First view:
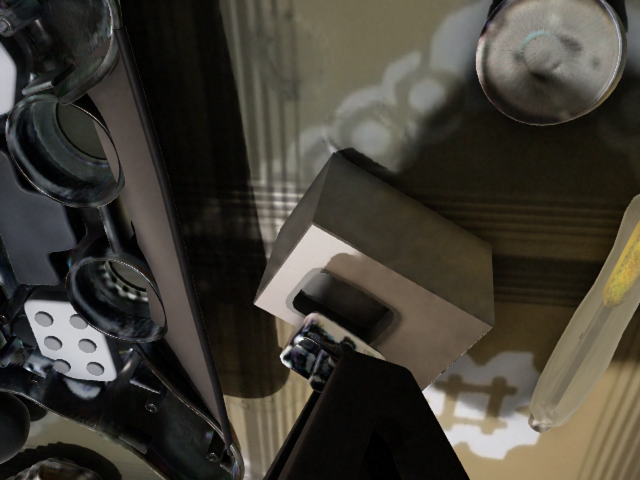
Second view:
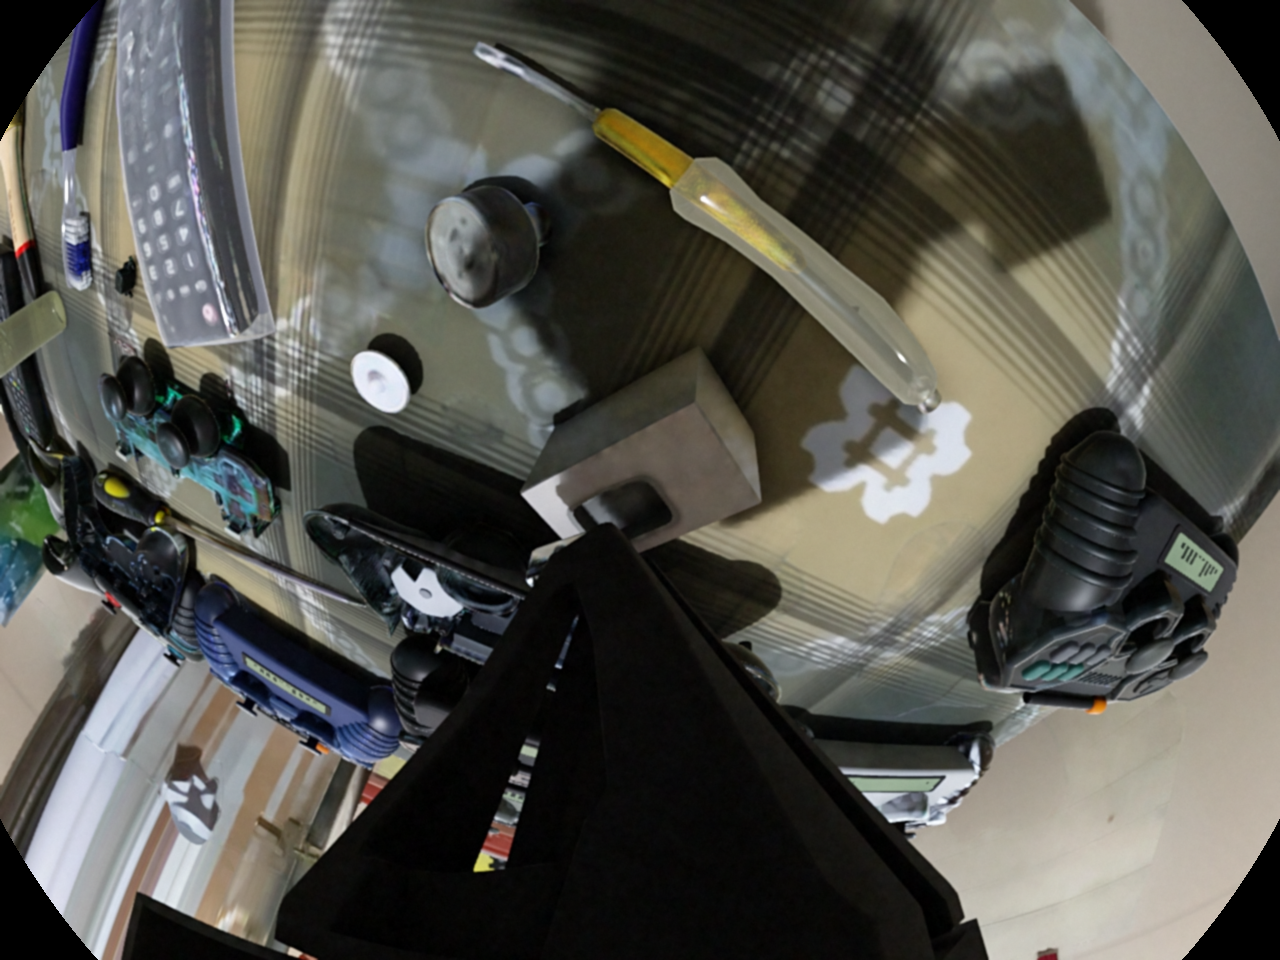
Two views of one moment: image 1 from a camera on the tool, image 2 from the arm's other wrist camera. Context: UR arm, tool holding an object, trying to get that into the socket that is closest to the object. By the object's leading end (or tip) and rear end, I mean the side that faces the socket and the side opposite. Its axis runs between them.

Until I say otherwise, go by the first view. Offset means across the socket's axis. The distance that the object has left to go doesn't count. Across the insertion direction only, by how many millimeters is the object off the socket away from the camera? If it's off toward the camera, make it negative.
-6.8 mm

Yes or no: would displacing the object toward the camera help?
No

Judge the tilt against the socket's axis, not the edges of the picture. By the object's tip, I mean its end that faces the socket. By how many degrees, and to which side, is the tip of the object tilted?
6.5° to the right

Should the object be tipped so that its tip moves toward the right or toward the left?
Its tip should move toward the left.

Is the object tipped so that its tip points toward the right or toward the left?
Its tip points toward the right.
